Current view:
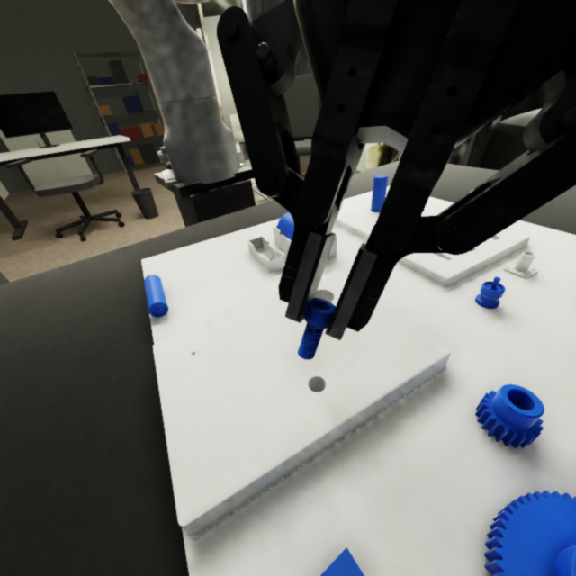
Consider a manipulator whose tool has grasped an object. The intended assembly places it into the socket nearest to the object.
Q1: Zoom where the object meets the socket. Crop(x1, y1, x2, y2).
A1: crop(250, 320, 370, 440)
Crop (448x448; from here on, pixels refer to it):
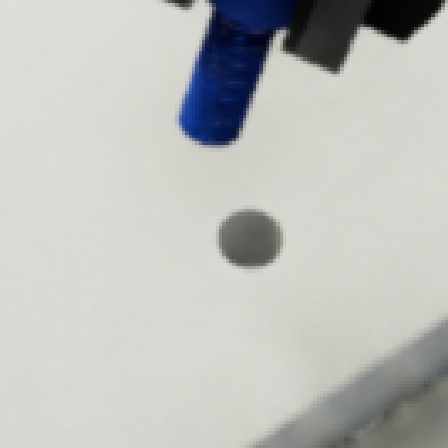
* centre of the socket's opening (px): [250, 238]
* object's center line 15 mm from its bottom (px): [239, 33]
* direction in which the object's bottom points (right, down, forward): [-0.23, 0.87, 0.44]
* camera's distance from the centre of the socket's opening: 14.6 cm
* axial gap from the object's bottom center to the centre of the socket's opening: 22.2 mm
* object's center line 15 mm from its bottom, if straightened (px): [201, 45]
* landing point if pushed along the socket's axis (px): [216, 229]
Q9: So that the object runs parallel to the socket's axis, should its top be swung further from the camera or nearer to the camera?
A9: nearer
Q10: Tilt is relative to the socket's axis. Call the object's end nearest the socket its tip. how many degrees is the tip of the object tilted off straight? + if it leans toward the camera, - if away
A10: +10°
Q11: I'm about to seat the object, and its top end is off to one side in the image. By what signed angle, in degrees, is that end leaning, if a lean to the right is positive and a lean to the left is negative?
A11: 18°
